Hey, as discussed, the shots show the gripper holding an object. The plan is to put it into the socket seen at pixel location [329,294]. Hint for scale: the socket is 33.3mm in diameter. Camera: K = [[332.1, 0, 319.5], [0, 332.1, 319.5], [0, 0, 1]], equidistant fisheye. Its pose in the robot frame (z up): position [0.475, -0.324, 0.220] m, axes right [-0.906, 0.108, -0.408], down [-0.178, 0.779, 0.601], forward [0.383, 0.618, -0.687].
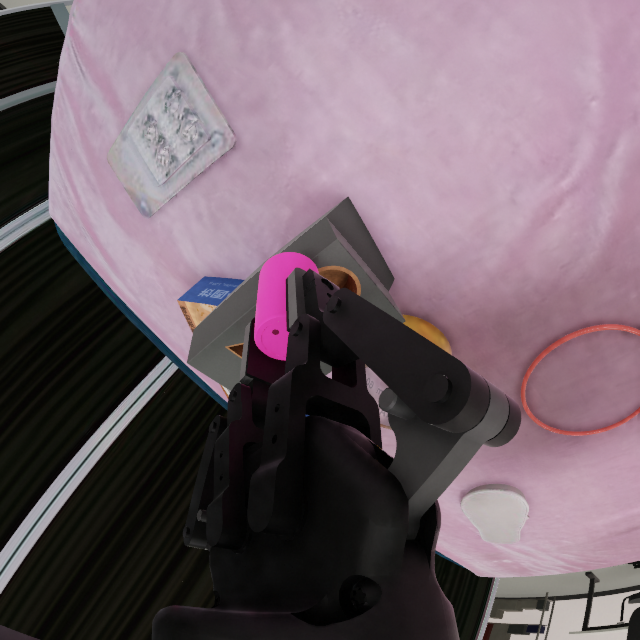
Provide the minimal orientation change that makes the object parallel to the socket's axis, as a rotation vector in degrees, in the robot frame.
[2, -6, 1]

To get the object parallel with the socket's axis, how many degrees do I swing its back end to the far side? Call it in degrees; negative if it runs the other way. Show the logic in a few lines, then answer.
Leading end at (289, 278)
30 mm back along its center line: (288, 313)
If it were straight, that would be at (294, 310)
The difference has a component of 1.4 px to the far side
At about 1.77 px/mm, that's 1.4 / 1.77 = 0.8 mm
Its back end leans asin(0.8 / 30) = 2° that way, so its leading end points to the near side
Final answer: -2

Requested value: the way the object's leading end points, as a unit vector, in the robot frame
[0.46, -0.03, -0.89]

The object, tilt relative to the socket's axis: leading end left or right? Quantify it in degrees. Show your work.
Leading end at (289, 278)
30 mm back along its center line: (288, 313)
If it were straight, that would be at (294, 310)
The difference has a component of 6.6 px left
At about 2.18 px/mm, that's 6.6 / 2.18 = 3.0 mm
Its back end leans asin(3.0 / 30) = 6° that way, so its leading end points right
Final answer: 6° right

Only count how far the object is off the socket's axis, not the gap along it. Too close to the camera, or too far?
Too close.

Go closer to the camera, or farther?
Farther.

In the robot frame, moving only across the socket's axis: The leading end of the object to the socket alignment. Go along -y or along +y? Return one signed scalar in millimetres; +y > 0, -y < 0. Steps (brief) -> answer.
Move right ≈ 19.3 mm, along [-0.83, -0.08, -0.55]
Move to the far side ≈ 20.5 mm, along [-0.07, 1.00, -0.05]
y: 19.3 × -0.08 + 20.5 × 1.0 = 19.0 mm
Final answer: 19.0

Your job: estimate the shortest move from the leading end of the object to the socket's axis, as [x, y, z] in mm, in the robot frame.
[-17.5, 18.8, -11.5]

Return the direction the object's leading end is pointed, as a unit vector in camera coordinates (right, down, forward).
[-0.06, -0.64, 0.76]

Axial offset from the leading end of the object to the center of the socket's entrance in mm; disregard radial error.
5.7 mm

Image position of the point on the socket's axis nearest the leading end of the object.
(331, 300)

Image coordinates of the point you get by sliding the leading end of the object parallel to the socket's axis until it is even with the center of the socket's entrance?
(288, 273)
